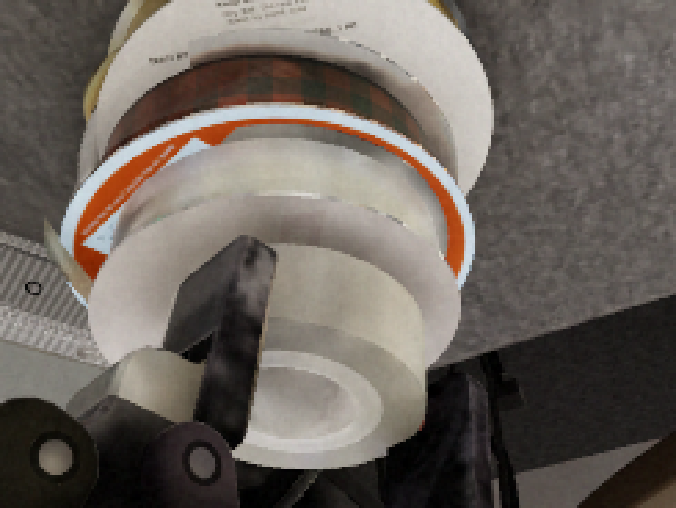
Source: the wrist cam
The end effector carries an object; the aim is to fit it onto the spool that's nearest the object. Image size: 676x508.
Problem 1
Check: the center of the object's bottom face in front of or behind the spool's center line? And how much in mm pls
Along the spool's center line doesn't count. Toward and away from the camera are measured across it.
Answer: 8.3 mm in front
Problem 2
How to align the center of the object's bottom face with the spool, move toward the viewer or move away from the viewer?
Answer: away
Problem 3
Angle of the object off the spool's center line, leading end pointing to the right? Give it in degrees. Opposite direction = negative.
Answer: +8
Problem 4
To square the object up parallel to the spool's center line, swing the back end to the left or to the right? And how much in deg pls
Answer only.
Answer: 8° right
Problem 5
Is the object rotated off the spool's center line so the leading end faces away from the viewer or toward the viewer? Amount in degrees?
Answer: 1° away
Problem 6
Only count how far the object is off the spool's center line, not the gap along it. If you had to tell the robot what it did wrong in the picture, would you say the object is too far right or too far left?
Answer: I'd say it's too far right.
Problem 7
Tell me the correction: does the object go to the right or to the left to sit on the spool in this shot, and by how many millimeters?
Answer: To the left, 4.4 millimeters
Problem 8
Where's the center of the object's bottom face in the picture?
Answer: (299, 330)
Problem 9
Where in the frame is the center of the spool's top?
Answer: (278, 327)
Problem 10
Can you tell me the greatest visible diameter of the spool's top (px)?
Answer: 372
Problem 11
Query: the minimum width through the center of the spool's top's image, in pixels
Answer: 220
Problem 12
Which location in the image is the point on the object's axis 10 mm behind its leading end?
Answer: (294, 369)
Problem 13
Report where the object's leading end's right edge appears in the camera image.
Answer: (426, 339)
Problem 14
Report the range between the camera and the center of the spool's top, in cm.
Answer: 17.3 cm
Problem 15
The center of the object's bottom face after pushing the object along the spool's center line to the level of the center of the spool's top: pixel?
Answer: (298, 304)
